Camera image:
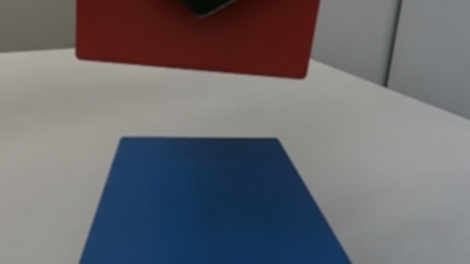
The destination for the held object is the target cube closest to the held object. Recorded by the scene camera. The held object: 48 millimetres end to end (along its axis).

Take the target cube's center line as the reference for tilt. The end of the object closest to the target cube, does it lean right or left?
It leans left.
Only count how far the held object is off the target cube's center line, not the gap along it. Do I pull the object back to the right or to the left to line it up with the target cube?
right
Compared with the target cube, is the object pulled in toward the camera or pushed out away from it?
Pushed out
